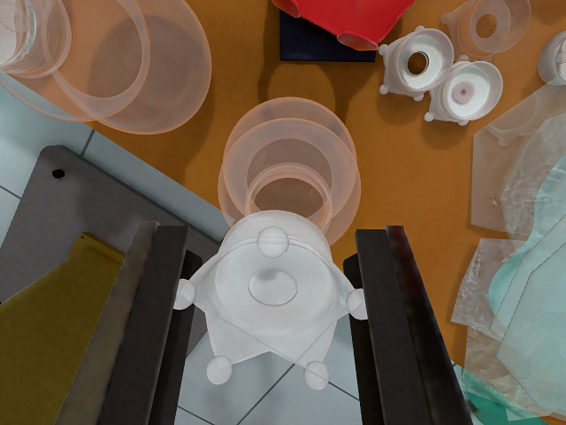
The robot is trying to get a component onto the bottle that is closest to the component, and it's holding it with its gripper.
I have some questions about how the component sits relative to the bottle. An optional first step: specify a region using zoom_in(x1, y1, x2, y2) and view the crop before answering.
zoom_in(160, 70, 460, 370)
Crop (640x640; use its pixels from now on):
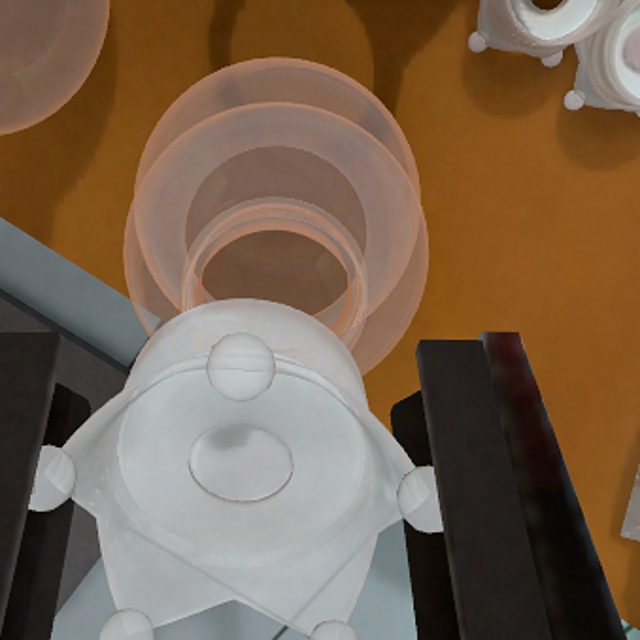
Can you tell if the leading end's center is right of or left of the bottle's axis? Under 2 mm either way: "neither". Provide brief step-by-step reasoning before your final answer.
Leading end at (246, 406), bottle at (272, 309)
Gap along the axis ≈ 26.4 mm
Pushed straight on, it lands at (252, 343)
Its miss has a component of 17.7 px left
Scale that way ≈ 5.0 px/mm
Offset = 17.7 / 5.0 = 3.5 mm
So: left
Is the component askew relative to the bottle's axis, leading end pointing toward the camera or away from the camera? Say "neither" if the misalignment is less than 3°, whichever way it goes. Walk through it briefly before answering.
Leading end at (246, 406)
30 mm back along its center line: (233, 545)
If it were straight, that would be at (233, 527)
The difference has a component of 18.3 px away from the camera
At about 6.9 px/mm, that's 18.3 / 6.9 = 2.7 mm
Its rear end leans asin(2.7 / 30) = 5° that way, so its leading end points toward the camera
So: toward
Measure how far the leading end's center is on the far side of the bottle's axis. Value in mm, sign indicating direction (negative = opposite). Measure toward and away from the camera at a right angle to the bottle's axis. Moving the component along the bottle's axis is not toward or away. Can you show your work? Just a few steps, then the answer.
Leading end at (246, 406), bottle at (272, 309)
Gap along the axis ≈ 26.4 mm
Pushed straight on, it lands at (252, 343)
Its miss has a component of 35.4 px away from the camera
Scale that way ≈ 4.66 px/mm
Offset = 35.4 / 4.66 = 7.6 mm
So: 7.6
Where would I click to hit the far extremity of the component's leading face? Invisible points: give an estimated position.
(240, 499)
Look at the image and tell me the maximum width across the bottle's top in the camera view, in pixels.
185 px
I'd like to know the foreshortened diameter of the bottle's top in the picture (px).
171 px
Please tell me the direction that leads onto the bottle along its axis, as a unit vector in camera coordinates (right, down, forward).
[0.03, -0.33, 0.94]
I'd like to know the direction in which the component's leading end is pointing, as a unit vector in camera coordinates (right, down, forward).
[0.03, -0.41, 0.91]
